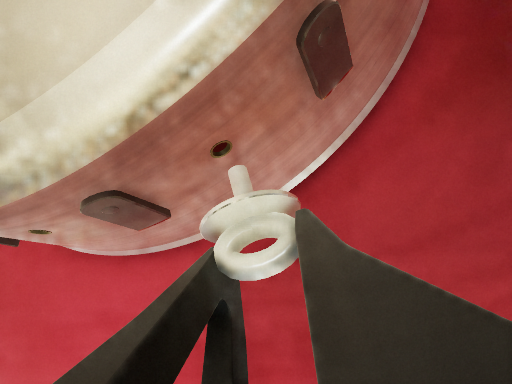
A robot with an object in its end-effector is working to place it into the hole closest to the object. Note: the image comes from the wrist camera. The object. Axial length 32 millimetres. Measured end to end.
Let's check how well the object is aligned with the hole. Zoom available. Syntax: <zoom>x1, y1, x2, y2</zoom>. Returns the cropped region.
<zoom>170, 90, 370, 290</zoom>
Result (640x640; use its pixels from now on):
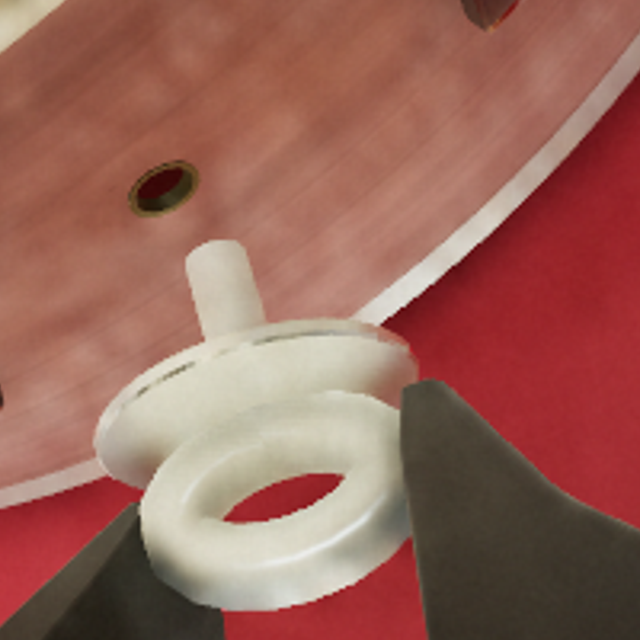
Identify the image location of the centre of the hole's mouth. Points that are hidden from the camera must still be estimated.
[165, 191]
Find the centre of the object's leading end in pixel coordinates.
[215, 258]
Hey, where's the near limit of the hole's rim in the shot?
[155, 175]
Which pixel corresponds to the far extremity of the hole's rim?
[174, 206]
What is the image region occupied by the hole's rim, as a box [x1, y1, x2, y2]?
[136, 169, 193, 212]
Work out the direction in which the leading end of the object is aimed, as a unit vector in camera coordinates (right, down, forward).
[-0.26, -0.84, 0.48]
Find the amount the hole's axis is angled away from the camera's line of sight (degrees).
55
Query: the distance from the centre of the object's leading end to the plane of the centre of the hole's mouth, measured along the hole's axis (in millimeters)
14.5
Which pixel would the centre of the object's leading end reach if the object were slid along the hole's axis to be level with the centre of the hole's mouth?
[149, 144]
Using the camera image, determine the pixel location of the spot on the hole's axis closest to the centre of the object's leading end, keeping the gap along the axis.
[227, 300]
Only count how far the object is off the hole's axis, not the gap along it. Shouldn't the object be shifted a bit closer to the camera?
No
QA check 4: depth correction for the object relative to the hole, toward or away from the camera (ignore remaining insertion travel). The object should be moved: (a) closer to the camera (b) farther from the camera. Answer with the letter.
b
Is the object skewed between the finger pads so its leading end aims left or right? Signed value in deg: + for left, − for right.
4
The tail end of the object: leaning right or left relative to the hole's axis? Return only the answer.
left
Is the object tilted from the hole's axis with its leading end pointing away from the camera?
yes
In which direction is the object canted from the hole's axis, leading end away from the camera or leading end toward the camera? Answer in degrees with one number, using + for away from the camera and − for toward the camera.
4
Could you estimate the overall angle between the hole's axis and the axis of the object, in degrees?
12
